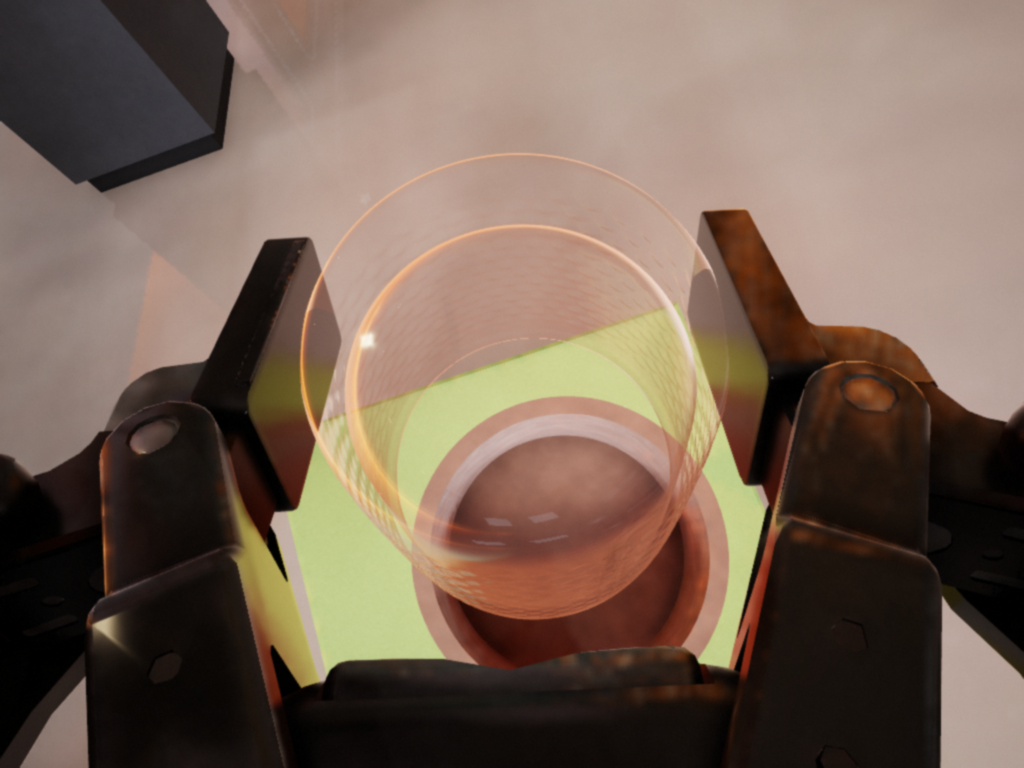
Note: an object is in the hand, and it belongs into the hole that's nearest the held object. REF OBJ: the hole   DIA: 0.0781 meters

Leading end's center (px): (532, 466)
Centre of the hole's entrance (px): (568, 550)
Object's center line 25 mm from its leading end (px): (528, 444)
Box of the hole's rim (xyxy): [429, 414, 708, 700]
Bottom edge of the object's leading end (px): (532, 619)
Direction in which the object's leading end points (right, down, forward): [0.06, 0.31, 0.95]
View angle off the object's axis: 12°
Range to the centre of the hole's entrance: 19.9 cm
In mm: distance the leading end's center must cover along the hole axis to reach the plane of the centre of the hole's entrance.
Unclear from nearly end-on: about 0 to 20 mm. A side view would help.
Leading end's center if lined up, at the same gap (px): (569, 550)
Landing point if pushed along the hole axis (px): (533, 472)
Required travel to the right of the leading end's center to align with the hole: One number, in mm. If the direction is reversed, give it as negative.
10
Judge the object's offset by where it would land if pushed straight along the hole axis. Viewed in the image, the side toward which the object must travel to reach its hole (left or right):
Right
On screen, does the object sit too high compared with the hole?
Yes
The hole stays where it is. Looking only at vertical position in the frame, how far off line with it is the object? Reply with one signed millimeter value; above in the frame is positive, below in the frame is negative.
+22 mm
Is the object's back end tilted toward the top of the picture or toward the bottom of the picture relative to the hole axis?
Up
